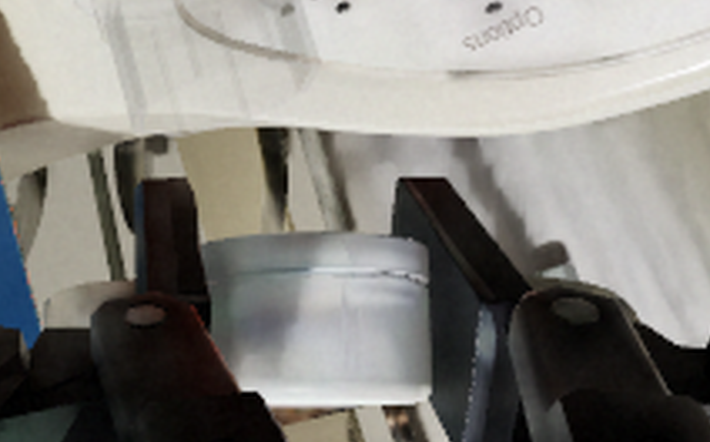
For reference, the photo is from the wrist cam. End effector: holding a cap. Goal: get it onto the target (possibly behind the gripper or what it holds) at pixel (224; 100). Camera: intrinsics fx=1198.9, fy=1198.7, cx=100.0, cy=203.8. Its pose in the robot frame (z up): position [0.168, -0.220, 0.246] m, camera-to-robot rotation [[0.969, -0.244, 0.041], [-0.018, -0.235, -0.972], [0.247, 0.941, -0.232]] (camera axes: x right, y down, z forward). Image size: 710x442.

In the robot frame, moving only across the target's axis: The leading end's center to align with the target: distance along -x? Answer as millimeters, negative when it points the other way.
4.9

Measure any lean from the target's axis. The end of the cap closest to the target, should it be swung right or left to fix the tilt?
It should be swung left.

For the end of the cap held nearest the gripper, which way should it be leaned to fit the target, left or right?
right

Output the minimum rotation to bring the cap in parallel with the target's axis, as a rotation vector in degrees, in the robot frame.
[-2, 14, 0]

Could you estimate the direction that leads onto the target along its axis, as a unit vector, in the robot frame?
[0.00, 0.00, -1.00]

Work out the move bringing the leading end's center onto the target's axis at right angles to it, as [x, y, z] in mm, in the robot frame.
[-4.9, 2.0, 0.0]

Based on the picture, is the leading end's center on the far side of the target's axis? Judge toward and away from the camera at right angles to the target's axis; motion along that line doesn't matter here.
yes

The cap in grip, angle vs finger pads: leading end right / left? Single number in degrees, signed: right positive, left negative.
1
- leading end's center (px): (304, 251)
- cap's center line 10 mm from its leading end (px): (307, 328)
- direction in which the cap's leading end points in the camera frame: [0.00, -0.98, 0.20]
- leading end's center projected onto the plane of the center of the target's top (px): (258, 96)
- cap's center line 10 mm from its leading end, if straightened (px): (327, 325)
